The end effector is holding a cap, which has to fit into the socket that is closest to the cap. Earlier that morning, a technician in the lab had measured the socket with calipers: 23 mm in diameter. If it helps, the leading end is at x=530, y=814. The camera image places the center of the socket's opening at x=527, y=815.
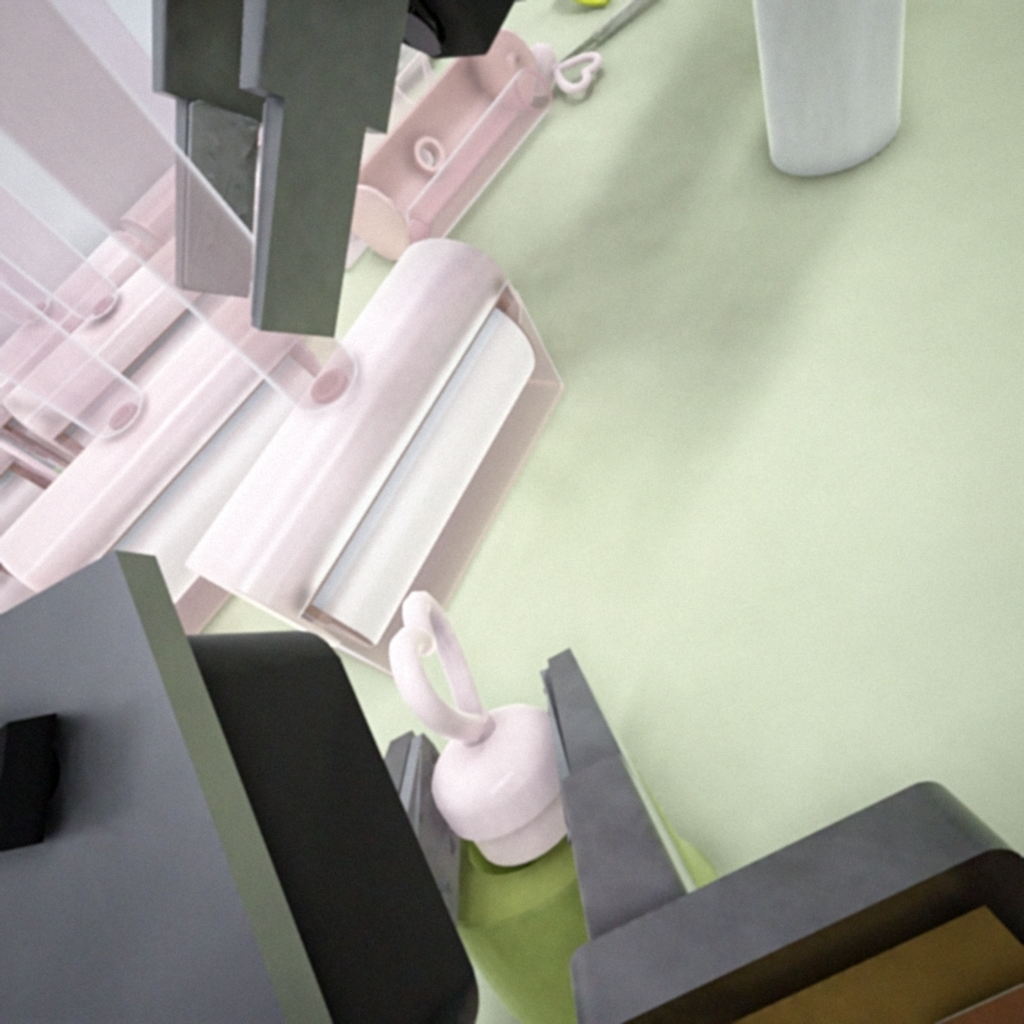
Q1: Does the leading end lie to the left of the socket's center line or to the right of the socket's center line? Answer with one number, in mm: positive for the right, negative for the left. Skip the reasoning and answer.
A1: 0

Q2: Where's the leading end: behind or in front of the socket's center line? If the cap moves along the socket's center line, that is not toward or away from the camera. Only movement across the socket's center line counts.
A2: in front

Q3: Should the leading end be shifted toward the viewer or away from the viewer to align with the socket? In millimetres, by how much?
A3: away, 5 mm

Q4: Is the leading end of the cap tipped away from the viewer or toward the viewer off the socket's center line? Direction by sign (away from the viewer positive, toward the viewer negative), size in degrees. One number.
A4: 2.7

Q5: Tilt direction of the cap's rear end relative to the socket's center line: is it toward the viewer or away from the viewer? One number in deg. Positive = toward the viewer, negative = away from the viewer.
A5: 2.7
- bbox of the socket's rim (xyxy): [468, 764, 588, 874]
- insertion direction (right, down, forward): [0.50, 0.85, 0.18]
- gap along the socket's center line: 3 mm
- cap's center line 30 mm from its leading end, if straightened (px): x=433, y=663
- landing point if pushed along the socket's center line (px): x=538, y=827
